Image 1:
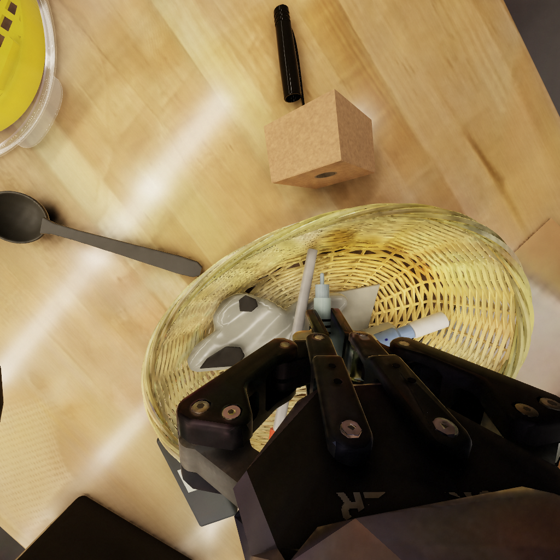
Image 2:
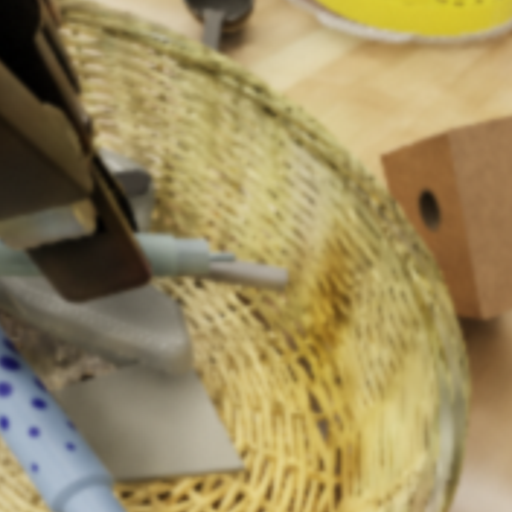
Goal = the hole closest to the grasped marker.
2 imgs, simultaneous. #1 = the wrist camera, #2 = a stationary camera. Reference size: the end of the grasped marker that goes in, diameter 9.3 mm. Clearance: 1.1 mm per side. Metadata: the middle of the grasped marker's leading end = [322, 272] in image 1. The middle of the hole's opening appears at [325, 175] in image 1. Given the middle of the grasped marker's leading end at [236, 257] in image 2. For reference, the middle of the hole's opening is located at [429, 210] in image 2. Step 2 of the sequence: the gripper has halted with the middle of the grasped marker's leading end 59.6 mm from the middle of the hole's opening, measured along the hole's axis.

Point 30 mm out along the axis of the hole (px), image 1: [331, 225]
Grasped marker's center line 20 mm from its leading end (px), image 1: [322, 302]
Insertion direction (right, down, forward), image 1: [-0.14, -0.98, -0.16]
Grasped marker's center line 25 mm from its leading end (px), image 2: [140, 255]
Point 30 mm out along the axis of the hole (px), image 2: [342, 234]
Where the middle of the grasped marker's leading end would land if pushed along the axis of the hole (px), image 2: [414, 208]
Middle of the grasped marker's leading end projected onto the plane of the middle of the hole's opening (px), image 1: [311, 179]
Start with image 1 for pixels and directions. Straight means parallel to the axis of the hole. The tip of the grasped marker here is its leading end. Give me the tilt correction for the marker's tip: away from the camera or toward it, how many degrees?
Toward the camera, 15°
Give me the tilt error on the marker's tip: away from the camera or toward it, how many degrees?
Away from the camera, 15°
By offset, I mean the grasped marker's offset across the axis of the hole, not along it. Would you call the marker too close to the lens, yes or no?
No
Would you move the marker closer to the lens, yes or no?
Yes
